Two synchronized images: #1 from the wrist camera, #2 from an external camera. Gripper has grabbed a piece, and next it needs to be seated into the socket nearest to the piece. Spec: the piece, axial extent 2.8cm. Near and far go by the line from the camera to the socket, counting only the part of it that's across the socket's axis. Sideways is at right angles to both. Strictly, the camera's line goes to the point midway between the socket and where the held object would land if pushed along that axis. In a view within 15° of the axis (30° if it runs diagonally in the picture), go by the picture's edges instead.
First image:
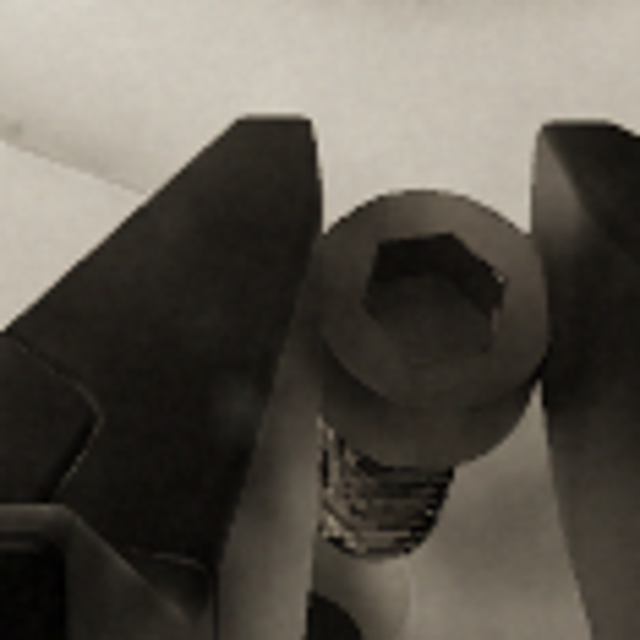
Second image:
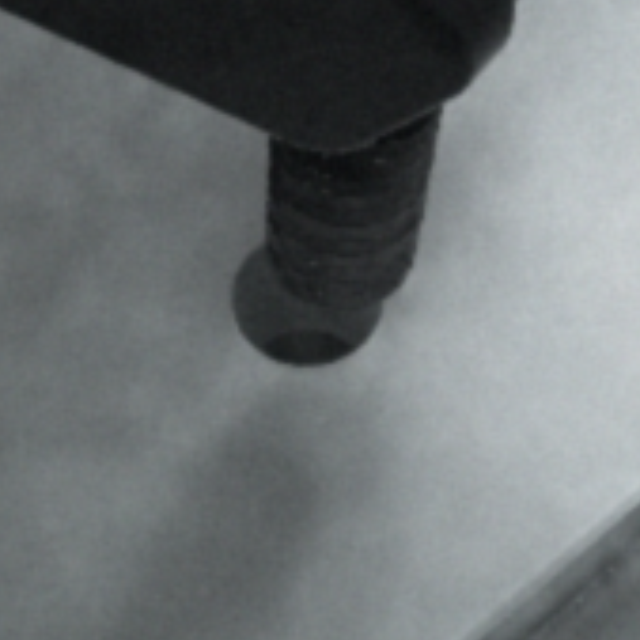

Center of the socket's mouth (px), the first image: (341, 584)
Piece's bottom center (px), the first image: (372, 497)
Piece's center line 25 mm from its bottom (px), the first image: (425, 322)
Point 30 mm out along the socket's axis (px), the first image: (443, 385)
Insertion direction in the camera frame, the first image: [-0.10, 0.63, 0.77]
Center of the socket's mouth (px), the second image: (307, 297)
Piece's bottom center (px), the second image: (341, 251)
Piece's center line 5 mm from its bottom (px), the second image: (346, 198)
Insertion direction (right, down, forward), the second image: [-0.21, 0.48, 0.85]
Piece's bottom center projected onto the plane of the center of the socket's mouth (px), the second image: (336, 322)
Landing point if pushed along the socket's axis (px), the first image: (346, 549)

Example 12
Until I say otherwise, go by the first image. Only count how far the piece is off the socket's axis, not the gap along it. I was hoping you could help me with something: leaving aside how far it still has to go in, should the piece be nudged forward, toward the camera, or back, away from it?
forward

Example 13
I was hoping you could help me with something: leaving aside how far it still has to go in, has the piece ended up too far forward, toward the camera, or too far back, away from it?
back

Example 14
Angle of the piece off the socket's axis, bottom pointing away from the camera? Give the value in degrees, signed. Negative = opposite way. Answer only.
3.7

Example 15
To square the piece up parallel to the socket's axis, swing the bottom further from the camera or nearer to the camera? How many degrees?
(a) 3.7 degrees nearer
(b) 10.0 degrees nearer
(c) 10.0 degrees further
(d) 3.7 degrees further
a

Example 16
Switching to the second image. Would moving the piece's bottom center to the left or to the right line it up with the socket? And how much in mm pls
Left, 1.8 mm
